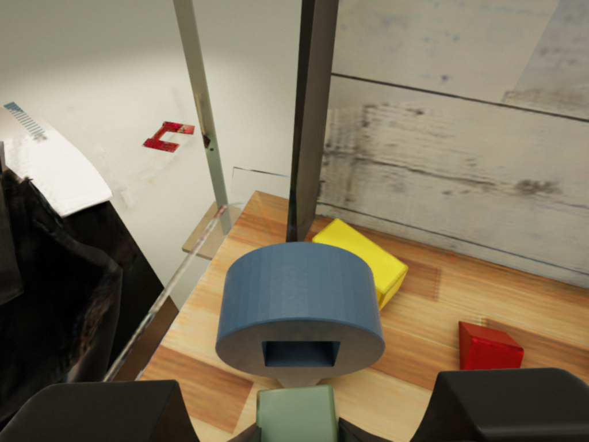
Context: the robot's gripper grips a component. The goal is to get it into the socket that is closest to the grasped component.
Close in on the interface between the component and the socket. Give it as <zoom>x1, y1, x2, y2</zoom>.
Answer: <zoom>250, 302, 390, 442</zoom>
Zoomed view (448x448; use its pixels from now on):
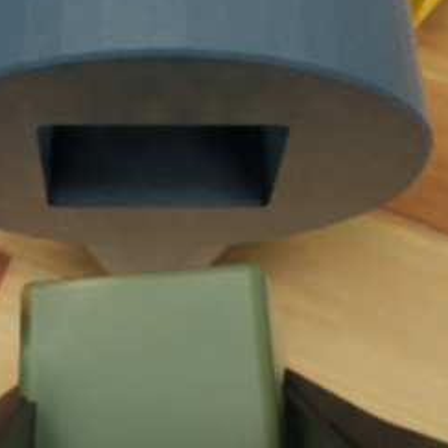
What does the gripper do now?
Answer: Turn the component 11.1° clockwise, as seen from its rear end. Shift the component 1.8 mm away from the viewer. Then push it straight in.
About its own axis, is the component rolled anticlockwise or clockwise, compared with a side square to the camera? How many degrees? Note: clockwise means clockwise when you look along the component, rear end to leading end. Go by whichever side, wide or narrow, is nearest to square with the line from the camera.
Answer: anticlockwise, 9.7°
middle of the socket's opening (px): (160, 169)
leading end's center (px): (159, 296)
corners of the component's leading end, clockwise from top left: (16, 280), (262, 258), (285, 311), (73, 328)
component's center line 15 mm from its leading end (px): (164, 431)
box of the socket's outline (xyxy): [33, 124, 291, 207]
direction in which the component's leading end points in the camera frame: [-0.04, -0.78, 0.62]
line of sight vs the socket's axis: 70.8°
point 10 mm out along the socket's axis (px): (161, 244)
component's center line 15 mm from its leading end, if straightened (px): (160, 431)
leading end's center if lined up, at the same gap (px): (161, 300)
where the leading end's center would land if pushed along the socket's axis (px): (158, 164)
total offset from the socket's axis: 1.8 mm
